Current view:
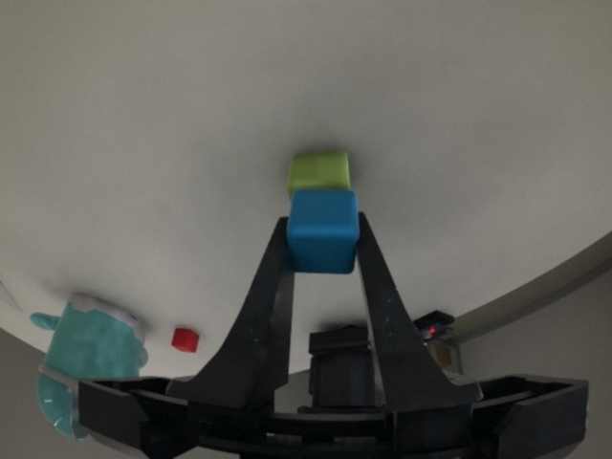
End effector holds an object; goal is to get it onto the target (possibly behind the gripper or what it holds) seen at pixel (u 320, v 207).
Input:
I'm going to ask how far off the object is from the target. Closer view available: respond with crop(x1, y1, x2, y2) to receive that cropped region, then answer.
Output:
crop(280, 170, 420, 310)
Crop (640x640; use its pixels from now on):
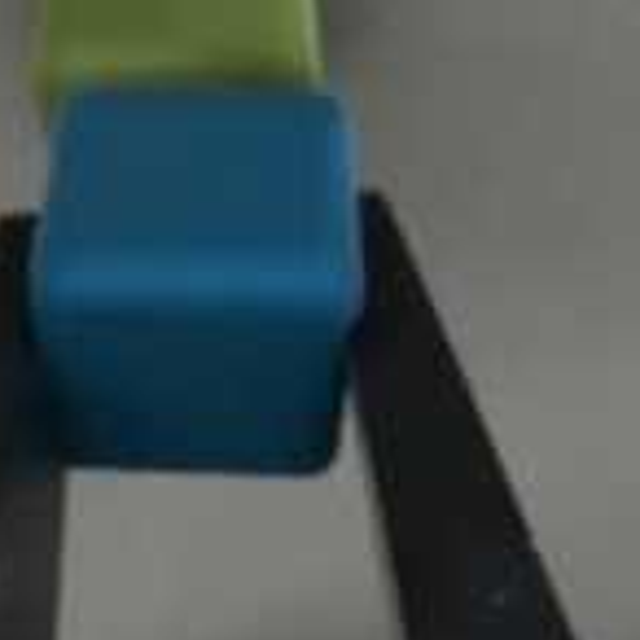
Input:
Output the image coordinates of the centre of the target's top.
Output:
[184, 171]
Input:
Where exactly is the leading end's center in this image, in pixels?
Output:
[202, 184]
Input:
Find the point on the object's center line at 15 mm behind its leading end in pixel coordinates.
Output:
[197, 295]
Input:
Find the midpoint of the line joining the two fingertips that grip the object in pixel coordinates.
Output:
[171, 224]
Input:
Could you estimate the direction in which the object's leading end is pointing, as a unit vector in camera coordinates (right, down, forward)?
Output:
[0.07, -0.70, 0.71]
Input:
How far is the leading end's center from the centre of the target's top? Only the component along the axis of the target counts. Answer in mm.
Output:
1.2 mm
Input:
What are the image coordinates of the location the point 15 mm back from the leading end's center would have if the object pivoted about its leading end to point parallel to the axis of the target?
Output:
[198, 305]
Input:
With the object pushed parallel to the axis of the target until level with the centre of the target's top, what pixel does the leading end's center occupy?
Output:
[203, 175]
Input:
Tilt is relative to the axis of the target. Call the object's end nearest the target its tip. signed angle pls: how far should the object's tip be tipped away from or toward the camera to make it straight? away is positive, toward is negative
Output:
-5°
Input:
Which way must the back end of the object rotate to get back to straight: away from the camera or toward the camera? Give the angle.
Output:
Away from the camera, 5°
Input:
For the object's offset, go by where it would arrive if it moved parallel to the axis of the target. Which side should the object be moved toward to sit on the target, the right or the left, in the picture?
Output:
left
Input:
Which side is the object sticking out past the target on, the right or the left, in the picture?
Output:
right
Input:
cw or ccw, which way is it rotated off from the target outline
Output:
cw
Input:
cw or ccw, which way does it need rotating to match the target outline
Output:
ccw
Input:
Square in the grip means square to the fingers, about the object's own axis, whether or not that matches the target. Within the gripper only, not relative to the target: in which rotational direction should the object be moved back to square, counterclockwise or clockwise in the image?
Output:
Counterclockwise
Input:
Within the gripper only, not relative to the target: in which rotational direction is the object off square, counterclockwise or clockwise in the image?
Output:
Clockwise
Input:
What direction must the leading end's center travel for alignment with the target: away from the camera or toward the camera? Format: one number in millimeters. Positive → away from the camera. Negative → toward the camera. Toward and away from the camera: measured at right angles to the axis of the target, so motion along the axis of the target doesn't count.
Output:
-0.4
